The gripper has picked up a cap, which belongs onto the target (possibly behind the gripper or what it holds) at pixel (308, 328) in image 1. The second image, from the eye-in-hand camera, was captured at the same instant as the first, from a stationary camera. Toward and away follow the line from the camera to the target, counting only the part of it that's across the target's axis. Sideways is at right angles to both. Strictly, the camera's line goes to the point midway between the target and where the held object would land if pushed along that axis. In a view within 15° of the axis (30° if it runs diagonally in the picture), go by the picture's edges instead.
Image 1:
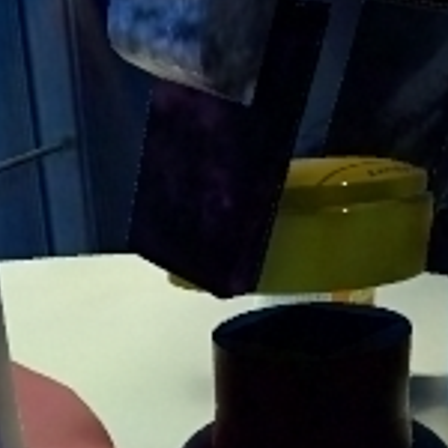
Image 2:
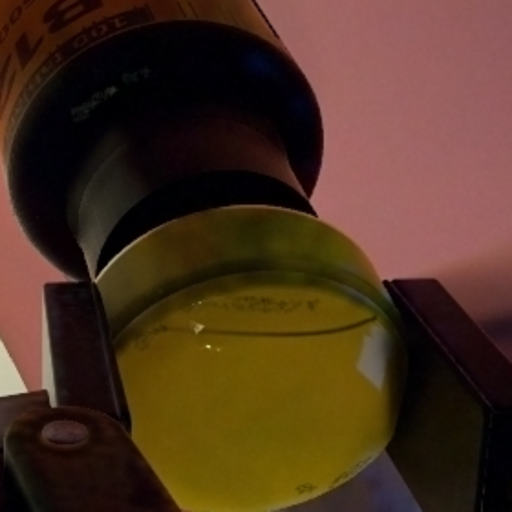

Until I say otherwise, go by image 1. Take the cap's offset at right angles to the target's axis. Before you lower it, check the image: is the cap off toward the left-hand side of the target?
Yes
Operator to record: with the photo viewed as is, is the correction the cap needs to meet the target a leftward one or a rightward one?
Rightward
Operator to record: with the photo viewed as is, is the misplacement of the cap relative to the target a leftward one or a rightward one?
Leftward
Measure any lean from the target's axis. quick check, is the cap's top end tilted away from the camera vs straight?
yes
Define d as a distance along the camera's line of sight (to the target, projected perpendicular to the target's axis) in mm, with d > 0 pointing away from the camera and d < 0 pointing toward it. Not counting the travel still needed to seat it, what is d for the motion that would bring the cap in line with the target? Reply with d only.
-1.4
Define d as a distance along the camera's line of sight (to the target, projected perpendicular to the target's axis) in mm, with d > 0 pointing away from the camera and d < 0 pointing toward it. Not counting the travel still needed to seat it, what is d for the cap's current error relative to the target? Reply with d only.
1.4
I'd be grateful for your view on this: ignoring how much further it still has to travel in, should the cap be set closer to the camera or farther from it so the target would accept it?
closer
